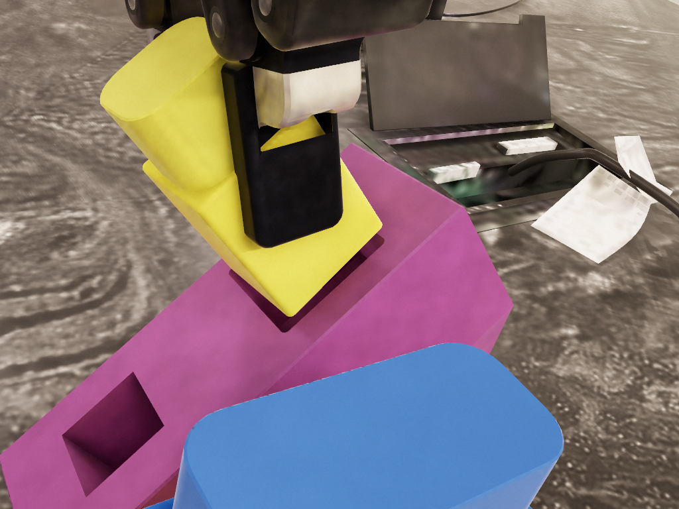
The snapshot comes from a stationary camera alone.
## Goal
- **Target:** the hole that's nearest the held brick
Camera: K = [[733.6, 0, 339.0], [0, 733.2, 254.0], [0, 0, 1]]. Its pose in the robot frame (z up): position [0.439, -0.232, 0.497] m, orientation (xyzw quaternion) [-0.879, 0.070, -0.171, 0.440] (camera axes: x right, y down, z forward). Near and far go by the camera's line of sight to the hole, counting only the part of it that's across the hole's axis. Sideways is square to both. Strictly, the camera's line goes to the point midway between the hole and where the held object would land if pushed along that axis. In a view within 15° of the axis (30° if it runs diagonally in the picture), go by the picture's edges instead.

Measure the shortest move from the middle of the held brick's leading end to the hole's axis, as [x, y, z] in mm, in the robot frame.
[-2.4, 7.2, -2.1]
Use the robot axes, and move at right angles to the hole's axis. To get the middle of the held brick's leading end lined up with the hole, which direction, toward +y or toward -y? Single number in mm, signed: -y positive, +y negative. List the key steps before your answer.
Move to the right ≈ -1.8 mm, along [0.73, 0.18, 0.66]
Move further from the camera ≈ 7.7 mm, along [-0.13, 0.98, -0.12]
y: -1.8 × 0.18 + 7.7 × 0.98 = 7.2 mm
=> -7.2
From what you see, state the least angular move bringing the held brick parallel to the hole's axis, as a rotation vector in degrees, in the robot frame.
[0, 0, 0]
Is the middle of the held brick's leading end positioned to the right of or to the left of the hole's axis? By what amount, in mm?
1.8 mm right
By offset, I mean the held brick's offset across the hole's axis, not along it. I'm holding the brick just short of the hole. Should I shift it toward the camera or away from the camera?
I should shift it away from the camera.
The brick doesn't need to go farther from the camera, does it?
Yes, it does.
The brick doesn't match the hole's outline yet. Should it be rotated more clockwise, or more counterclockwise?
It should be rotated more clockwise.
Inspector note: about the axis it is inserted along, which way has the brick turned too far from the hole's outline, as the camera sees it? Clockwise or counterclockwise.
counterclockwise
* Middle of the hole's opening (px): (302, 257)
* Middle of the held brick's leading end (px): (303, 246)
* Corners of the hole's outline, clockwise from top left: (226, 272), (318, 191), (386, 240), (284, 335)
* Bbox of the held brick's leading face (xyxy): [228, 184, 385, 319]
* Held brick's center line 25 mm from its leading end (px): (250, 178)
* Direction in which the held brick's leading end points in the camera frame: [0.45, 0.62, 0.65]
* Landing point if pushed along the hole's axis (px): (319, 268)
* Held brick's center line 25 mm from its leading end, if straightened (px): (251, 178)
